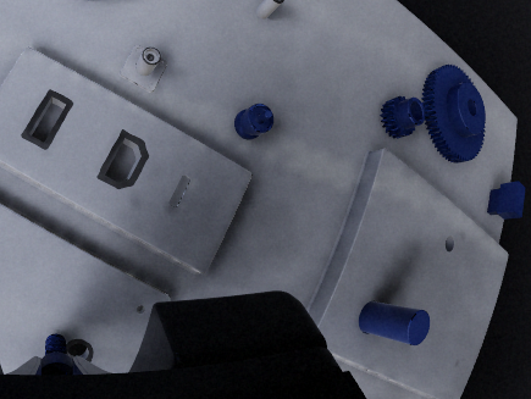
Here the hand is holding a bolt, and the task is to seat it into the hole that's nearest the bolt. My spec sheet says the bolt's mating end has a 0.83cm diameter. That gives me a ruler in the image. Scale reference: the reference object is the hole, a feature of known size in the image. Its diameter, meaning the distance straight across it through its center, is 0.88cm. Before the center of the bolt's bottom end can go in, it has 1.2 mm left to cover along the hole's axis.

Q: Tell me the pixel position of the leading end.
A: x=55, y=341
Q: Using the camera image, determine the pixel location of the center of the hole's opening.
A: x=78, y=353
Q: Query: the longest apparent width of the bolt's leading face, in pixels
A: 20 px
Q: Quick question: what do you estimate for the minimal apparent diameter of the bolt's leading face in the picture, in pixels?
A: 17 px
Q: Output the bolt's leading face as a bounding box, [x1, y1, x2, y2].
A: [45, 332, 65, 350]
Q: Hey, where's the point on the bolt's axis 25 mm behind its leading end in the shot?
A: x=56, y=372
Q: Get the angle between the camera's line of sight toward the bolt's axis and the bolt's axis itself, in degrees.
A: 28°
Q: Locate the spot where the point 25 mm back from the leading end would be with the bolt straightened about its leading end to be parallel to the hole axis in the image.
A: x=57, y=360
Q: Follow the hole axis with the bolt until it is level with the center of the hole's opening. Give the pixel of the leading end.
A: x=55, y=340
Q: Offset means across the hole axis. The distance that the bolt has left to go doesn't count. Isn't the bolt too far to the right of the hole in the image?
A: No
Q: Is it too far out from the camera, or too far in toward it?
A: Too far in toward the camera, 7.0 mm.
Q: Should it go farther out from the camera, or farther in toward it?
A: Farther out from the camera, 7.0 mm.
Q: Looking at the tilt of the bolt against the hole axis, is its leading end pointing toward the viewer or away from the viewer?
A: toward
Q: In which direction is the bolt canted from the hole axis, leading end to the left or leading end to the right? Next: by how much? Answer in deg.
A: right, 2°
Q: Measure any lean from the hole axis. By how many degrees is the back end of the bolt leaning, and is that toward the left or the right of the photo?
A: 2°, toward the left.
